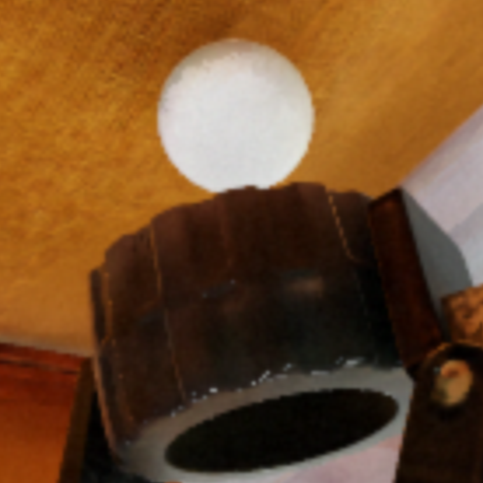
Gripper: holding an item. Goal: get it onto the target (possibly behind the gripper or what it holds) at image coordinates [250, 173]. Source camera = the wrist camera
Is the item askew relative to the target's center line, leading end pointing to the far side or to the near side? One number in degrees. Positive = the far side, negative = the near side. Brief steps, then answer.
If it were straight, the item would be seen about 56° from end-on
It's seen about 64° from end-on
Its back end leans 64 - 56 = 8° to the far side, so its leading end points to the near side
So: -8

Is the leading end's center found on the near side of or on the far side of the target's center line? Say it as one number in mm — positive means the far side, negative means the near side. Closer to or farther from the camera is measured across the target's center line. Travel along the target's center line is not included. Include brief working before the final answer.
Leading end at (242, 267), target at (250, 173)
Gap along the axis ≈ 25.2 mm
Pushed straight on, it lands at (219, 171)
Its miss has a component of 9.5 px to the near side
Scale that way ≈ 2.99 px/mm
Offset = 9.5 / 2.99 = 3.2 mm
So: -3.2

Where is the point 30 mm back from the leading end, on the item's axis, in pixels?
(279, 425)

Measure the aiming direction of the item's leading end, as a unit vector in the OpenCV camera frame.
[-0.16, -0.75, 0.64]

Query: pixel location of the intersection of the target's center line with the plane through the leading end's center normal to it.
(276, 268)
